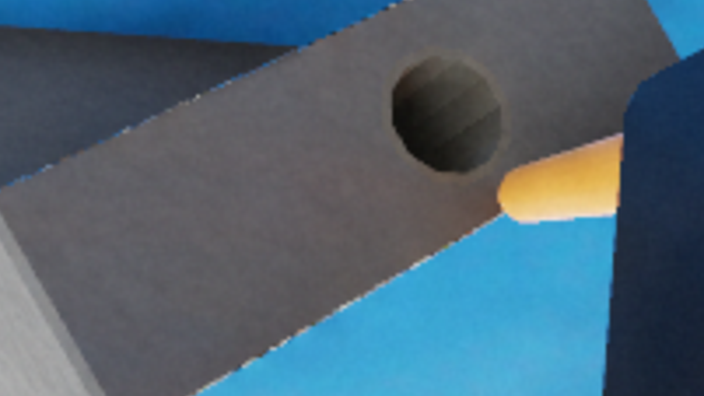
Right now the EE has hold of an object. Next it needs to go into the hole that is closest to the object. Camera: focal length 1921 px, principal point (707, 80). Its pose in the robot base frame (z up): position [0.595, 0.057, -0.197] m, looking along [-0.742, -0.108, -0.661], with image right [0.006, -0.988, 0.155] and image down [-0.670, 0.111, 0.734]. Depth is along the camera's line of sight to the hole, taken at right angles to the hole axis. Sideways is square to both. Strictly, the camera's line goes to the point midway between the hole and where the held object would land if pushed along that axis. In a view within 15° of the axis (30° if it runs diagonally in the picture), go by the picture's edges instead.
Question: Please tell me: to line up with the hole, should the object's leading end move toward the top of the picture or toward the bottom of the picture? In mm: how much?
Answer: up, 7.7 mm
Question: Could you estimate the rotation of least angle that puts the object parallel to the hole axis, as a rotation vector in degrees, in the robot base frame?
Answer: [4, 9, 2]
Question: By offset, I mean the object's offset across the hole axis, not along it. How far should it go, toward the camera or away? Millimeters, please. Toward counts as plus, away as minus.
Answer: +0.8 mm
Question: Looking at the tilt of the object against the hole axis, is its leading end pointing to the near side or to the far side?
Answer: far side
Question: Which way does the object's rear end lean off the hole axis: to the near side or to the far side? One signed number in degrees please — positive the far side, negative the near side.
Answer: -5
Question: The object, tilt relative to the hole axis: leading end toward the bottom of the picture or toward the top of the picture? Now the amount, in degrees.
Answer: up, 9°
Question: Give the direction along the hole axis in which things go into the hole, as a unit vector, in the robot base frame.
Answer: [-0.79, 0.49, -0.36]
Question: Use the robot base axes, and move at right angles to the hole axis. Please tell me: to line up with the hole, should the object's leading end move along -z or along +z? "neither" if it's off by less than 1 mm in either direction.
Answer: -z
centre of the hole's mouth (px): (447, 114)
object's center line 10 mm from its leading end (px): (590, 180)
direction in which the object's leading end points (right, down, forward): [-0.56, 0.15, 0.81]
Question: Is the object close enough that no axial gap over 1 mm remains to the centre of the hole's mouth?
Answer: yes
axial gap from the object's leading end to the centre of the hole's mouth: 0.9 mm
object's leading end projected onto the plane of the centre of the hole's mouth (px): (513, 199)
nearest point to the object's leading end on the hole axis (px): (452, 111)
